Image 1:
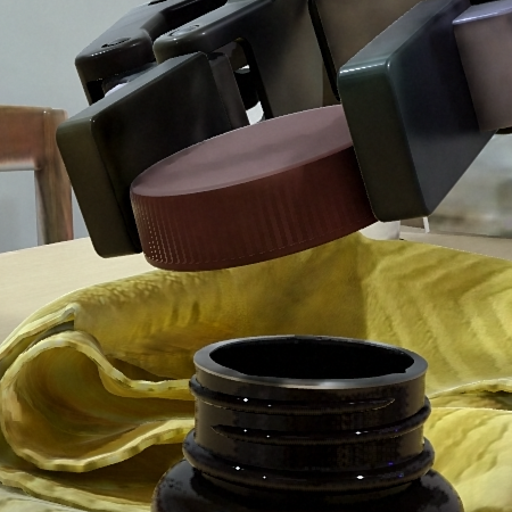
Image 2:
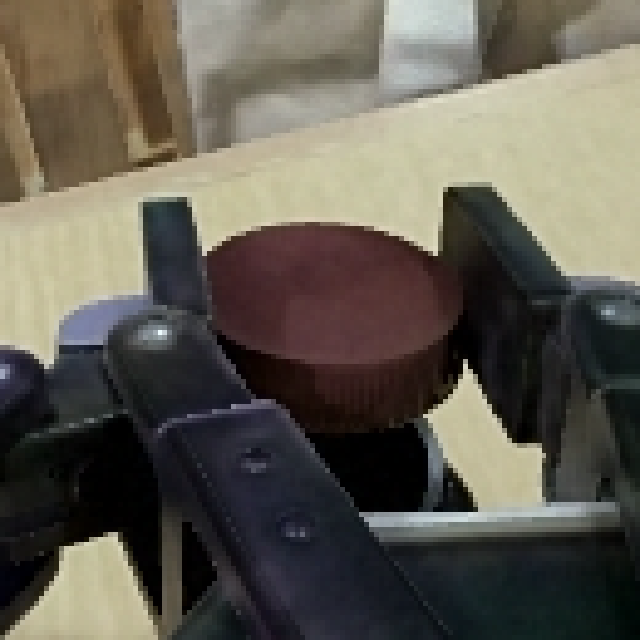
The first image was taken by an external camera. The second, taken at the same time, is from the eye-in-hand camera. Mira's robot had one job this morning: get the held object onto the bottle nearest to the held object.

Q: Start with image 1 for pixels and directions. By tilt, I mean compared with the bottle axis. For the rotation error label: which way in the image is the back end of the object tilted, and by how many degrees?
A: Left, 17°
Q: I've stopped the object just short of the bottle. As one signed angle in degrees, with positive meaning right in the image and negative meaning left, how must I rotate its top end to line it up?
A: 17°
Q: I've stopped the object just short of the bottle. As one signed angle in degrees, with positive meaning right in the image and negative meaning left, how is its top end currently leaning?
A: -17°
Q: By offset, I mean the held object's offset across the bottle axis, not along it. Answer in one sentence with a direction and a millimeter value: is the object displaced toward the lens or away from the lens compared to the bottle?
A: It is displaced 5 mm toward the lens.
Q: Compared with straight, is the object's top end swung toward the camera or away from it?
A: The top end is swung toward the camera.
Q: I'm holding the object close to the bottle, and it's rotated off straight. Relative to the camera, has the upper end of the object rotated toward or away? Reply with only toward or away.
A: toward
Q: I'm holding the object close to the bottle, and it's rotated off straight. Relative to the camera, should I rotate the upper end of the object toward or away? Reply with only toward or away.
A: away
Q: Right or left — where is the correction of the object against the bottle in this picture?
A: Right
